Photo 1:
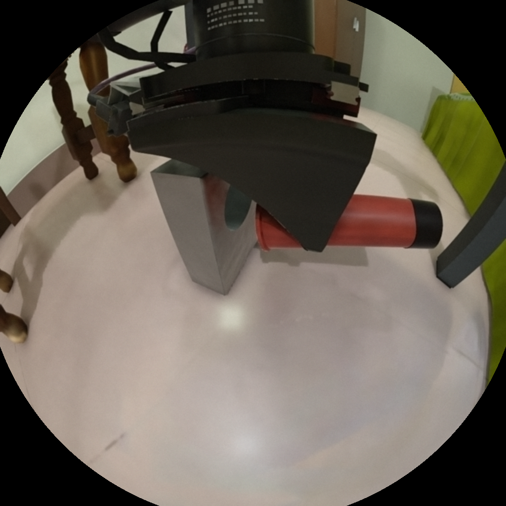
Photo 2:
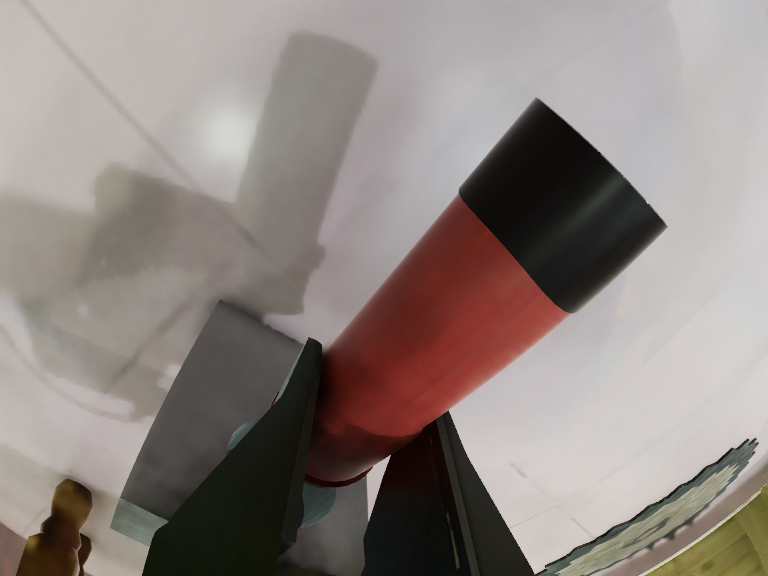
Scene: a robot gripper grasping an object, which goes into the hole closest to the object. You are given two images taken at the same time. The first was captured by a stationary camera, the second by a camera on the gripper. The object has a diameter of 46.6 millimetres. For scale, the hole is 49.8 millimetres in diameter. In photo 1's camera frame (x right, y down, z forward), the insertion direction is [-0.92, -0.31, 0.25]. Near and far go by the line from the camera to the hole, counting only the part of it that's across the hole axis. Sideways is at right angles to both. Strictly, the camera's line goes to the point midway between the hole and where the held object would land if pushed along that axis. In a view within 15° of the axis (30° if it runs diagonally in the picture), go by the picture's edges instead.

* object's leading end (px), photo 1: [265, 219]
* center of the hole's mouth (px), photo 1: [241, 199]
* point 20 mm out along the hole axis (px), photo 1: [265, 205]
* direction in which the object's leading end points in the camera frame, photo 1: [-0.93, -0.03, 0.36]
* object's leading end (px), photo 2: [324, 431]
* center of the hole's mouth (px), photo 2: [283, 470]
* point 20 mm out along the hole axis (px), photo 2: [308, 448]
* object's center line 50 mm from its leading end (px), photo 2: [391, 372]
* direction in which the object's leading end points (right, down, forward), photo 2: [-0.50, 0.62, 0.60]
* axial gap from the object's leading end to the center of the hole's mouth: 22.1 mm
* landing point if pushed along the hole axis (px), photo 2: [296, 457]
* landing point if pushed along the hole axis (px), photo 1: [238, 212]
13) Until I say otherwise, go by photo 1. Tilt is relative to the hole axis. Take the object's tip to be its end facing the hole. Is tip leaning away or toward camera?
away
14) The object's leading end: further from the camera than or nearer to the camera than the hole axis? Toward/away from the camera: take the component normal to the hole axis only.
further
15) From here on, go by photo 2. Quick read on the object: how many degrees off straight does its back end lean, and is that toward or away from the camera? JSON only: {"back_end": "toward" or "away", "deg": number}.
{"back_end": "toward", "deg": 17.1}
